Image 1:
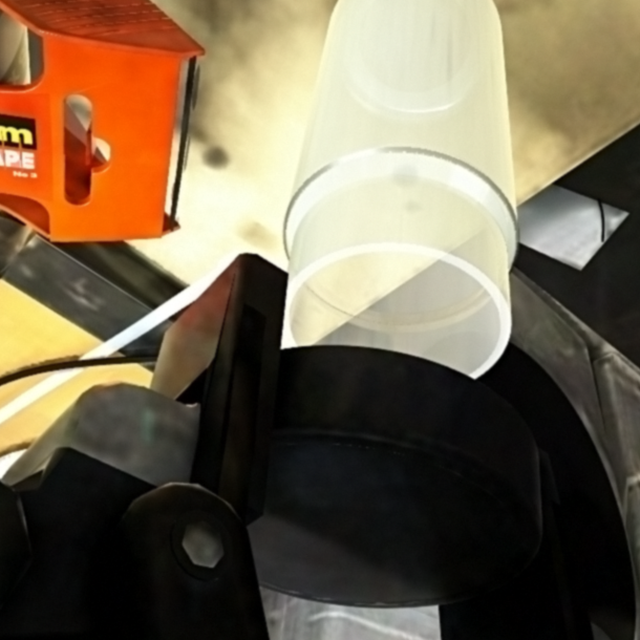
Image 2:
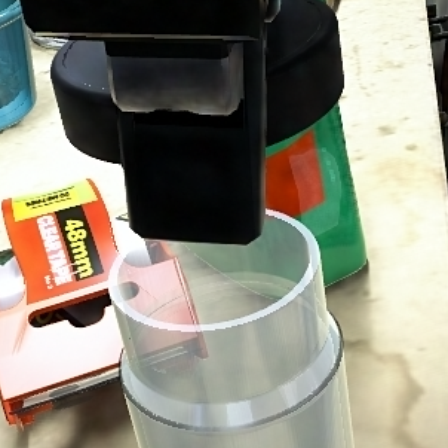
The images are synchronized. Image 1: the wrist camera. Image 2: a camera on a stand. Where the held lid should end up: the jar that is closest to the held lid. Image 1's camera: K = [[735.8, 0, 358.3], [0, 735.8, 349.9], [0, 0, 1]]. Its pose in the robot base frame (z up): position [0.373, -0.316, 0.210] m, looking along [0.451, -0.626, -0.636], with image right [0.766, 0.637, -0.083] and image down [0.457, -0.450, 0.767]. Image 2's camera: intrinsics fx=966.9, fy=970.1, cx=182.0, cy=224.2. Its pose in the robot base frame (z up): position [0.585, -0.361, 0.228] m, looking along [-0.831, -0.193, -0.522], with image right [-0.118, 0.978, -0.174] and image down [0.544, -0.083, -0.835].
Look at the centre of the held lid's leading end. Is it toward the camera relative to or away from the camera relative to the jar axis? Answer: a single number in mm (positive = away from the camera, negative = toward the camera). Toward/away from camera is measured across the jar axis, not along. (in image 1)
-6.3

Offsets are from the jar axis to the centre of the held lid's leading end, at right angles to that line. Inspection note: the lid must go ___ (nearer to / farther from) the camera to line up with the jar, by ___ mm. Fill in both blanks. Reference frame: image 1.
Farther from, 6.3 mm

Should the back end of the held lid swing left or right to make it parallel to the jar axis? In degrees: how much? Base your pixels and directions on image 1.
right, 1 deg

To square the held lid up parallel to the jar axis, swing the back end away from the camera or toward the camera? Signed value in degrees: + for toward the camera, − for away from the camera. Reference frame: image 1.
0
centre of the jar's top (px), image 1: (393, 329)
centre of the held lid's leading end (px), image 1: (356, 459)
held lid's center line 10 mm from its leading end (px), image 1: (348, 522)
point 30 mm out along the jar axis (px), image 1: (383, 478)
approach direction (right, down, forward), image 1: [0.08, -0.77, 0.64]
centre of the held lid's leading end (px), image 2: (202, 99)
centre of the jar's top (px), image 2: (212, 263)
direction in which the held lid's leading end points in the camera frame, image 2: [0.18, 0.84, 0.51]
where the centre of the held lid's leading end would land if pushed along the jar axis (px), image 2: (227, 241)
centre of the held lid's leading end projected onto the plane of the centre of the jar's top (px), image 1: (372, 303)
